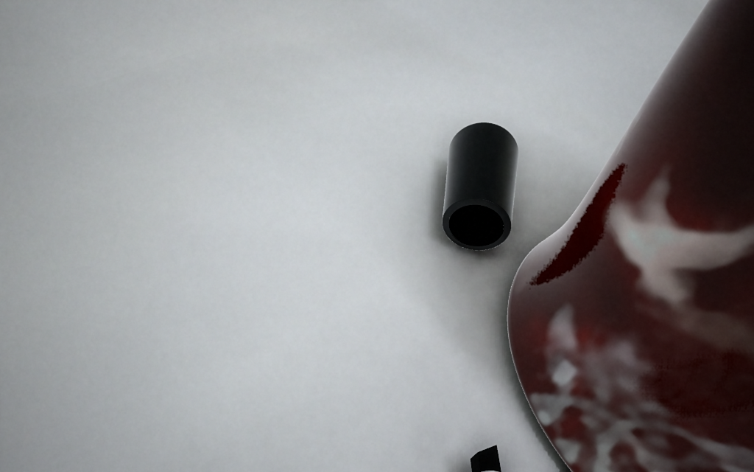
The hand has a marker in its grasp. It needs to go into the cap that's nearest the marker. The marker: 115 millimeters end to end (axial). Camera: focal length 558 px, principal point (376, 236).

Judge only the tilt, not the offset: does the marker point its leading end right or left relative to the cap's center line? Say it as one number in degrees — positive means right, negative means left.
-12

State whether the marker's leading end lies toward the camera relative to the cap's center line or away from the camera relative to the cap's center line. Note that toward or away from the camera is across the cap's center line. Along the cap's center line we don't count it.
away

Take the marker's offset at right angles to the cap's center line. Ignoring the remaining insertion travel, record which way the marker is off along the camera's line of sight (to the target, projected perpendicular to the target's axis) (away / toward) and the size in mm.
Away, 2.2 mm

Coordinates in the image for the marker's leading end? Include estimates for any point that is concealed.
(485, 446)

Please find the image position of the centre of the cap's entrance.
(475, 225)

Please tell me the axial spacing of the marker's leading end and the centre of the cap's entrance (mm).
54.7 mm

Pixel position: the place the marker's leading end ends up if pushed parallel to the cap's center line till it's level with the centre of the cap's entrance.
(499, 234)
